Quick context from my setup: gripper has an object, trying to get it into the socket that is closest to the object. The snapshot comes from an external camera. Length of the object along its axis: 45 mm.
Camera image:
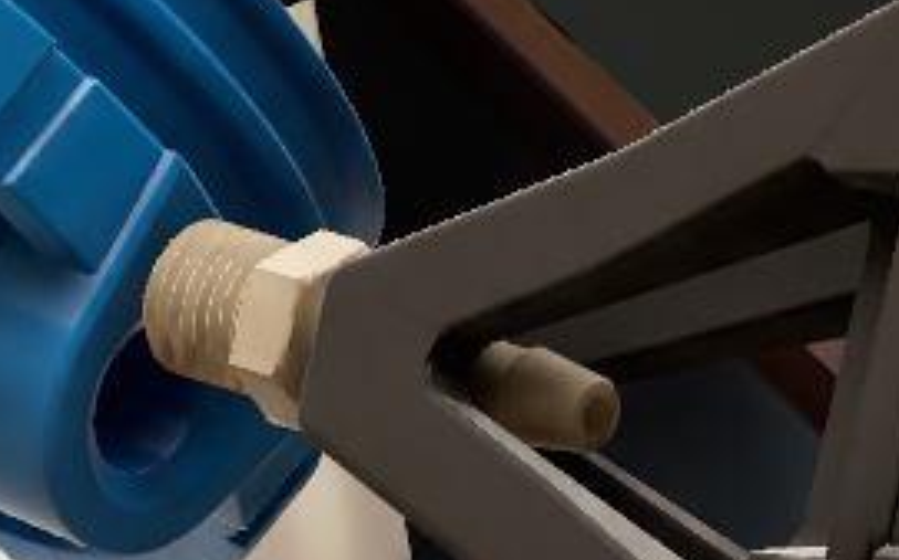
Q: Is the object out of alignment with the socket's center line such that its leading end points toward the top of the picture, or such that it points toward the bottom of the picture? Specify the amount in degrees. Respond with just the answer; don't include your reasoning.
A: Down, 4 degrees

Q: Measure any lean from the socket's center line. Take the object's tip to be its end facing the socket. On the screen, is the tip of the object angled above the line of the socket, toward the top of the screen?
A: No

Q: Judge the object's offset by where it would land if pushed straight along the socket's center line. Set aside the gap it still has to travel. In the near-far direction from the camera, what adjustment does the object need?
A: Move it farther from the camera.

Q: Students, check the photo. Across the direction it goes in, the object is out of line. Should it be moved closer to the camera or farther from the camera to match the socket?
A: Farther

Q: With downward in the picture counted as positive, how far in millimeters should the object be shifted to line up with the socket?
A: +9.3 mm

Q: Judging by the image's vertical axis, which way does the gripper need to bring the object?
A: Down
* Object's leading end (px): [192, 295]
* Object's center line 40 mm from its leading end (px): [555, 404]
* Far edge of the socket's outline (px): [226, 426]
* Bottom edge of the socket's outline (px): [129, 497]
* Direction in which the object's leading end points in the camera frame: [-0.74, -0.24, 0.63]
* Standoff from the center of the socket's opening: 3.6 mm
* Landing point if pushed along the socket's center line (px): [162, 283]
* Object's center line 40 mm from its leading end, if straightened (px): [544, 434]
